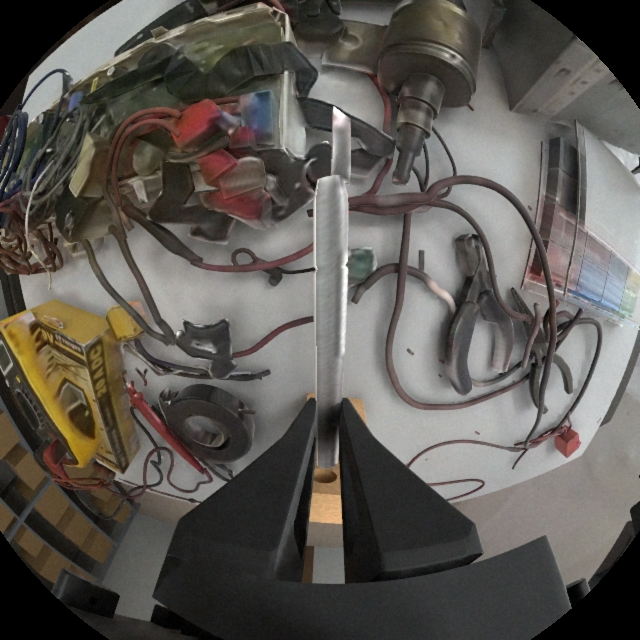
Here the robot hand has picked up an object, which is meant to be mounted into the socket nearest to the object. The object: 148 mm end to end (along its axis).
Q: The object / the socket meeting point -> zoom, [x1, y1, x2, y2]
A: [270, 410, 370, 510]
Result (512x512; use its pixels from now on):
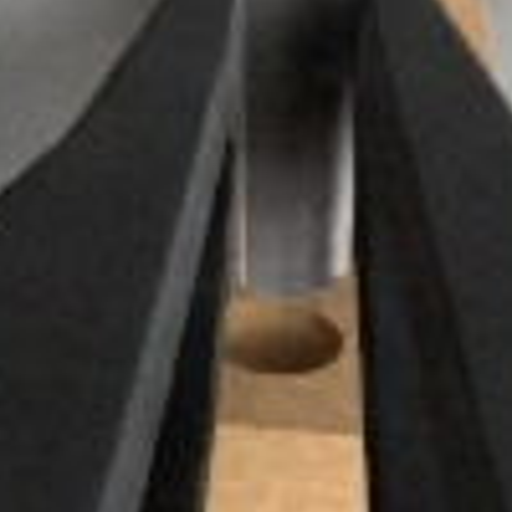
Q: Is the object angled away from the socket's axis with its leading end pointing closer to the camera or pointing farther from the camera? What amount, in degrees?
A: farther, 7 degrees
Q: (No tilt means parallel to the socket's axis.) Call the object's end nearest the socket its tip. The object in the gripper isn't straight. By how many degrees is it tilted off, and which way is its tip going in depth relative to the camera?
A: 7°, tip away from the camera
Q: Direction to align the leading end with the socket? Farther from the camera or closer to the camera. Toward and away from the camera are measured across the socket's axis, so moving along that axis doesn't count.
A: closer
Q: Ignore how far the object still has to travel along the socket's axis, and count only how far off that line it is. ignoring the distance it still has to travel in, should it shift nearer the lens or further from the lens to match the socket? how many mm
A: nearer the lens, 2 mm
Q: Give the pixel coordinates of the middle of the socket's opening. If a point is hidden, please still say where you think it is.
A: (271, 335)
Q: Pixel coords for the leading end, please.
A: (289, 284)
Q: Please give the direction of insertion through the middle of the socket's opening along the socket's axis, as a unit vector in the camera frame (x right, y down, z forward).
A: [-0.15, 0.93, 0.35]
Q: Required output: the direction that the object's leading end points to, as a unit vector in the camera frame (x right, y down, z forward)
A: [0.00, 0.90, 0.43]
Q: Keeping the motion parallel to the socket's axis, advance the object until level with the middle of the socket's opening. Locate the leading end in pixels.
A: (278, 321)
